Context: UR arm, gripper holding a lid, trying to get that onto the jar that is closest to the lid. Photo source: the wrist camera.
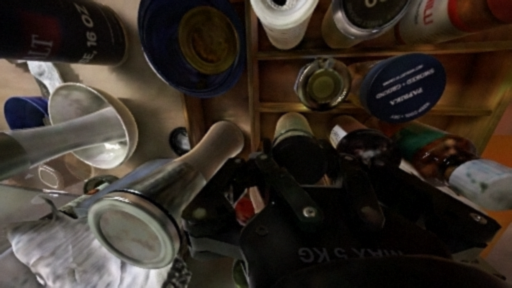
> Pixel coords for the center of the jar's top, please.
[295, 155]
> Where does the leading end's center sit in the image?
[296, 159]
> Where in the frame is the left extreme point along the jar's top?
[272, 157]
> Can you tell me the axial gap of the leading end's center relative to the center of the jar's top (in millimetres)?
8.1
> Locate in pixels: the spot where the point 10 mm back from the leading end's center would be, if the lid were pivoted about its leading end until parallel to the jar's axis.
[296, 165]
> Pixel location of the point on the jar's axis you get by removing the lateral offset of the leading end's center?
[295, 159]
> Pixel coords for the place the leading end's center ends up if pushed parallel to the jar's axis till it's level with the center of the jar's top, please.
[295, 156]
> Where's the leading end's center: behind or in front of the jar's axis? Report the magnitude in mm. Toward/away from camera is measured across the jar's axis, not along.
0.4 mm behind
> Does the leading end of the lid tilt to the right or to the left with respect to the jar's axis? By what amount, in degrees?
8° left
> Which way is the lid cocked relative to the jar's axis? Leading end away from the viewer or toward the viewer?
toward
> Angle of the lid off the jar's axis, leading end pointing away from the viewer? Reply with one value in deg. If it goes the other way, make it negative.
-7
